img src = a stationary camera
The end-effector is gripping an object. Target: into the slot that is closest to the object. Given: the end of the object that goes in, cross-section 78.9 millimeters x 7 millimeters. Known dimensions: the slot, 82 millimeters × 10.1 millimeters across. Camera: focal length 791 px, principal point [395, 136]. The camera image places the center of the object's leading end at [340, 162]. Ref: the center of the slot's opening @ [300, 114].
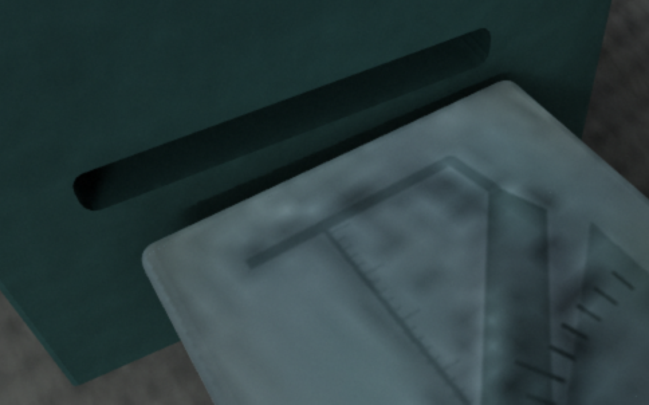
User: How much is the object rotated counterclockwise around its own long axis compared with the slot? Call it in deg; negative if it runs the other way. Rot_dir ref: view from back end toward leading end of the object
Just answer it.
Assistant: -1

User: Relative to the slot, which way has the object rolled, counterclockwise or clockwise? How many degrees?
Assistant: 1° clockwise

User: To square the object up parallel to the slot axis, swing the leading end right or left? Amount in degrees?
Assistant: 6° right

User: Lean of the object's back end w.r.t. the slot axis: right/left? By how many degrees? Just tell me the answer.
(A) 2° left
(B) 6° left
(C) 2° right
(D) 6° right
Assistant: D

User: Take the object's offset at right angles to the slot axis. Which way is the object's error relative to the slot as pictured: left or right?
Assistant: Right

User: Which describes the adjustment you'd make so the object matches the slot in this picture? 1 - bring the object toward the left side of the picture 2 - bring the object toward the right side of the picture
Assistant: 1

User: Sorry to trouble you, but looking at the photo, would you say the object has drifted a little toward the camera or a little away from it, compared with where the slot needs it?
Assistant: away

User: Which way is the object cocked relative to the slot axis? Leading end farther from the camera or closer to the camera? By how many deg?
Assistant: 1° farther

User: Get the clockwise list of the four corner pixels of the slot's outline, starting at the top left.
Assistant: [66, 179], [491, 24], [488, 62], [86, 215]

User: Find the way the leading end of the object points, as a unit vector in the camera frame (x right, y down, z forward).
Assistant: [-0.53, -0.59, 0.61]

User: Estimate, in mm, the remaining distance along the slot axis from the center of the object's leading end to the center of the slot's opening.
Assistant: 8 mm

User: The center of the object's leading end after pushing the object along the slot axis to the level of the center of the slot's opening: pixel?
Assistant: [323, 134]
